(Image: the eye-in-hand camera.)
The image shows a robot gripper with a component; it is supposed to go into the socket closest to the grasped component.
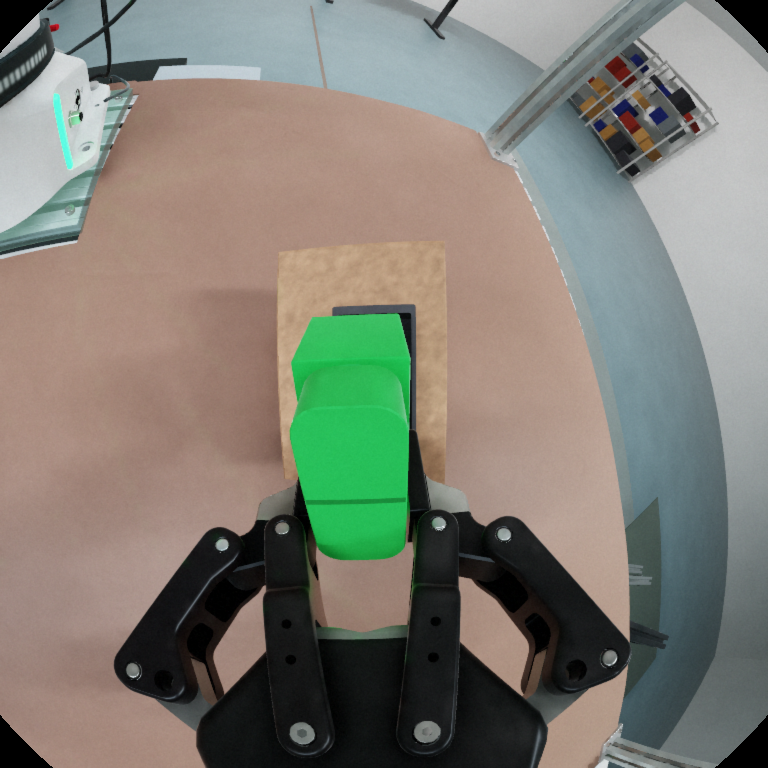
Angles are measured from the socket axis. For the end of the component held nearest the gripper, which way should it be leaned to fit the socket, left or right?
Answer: left
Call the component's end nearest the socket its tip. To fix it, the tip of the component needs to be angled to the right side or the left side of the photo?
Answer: It needs to be angled to the right side.
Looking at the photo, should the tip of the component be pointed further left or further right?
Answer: It should be pointed further right.
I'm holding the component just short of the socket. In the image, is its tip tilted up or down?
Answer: Up
